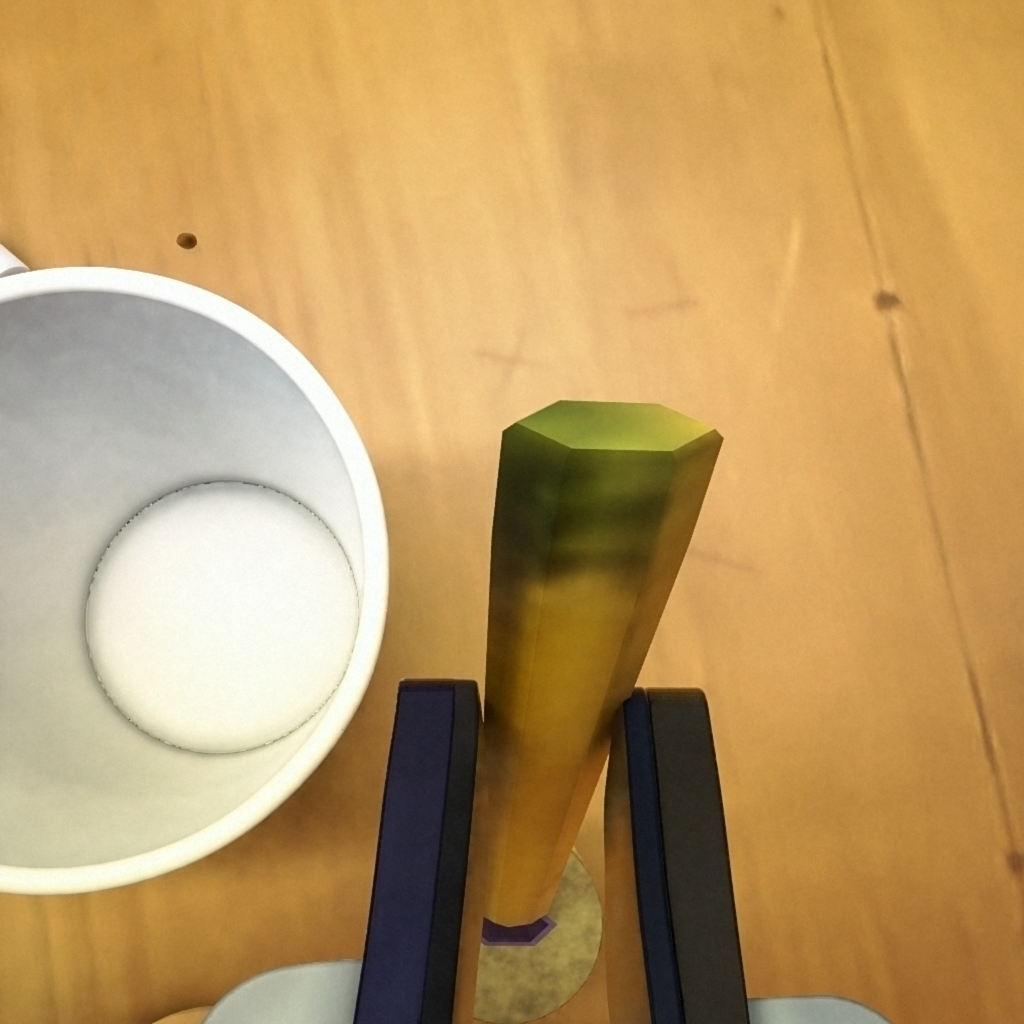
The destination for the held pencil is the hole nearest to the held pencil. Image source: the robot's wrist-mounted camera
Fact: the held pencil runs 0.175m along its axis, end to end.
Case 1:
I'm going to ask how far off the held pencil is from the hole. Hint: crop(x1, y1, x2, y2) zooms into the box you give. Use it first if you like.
crop(410, 824, 610, 1024)
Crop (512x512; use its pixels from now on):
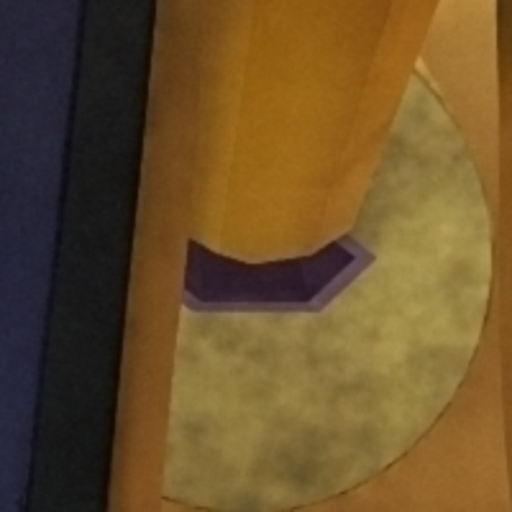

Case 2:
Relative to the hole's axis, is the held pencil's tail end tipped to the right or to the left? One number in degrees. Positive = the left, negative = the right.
-1

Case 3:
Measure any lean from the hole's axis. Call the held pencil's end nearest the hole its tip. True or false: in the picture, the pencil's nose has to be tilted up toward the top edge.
True

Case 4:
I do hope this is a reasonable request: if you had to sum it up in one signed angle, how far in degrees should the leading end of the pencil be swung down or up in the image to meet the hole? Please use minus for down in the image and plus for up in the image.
+18°
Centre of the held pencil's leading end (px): (252, 261)
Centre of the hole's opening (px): (249, 257)
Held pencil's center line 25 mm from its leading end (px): (264, 203)
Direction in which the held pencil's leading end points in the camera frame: [-0.03, 0.45, 0.89]
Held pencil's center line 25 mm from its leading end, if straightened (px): (259, 338)
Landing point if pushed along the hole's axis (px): (252, 260)
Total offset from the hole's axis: 0.3 mm
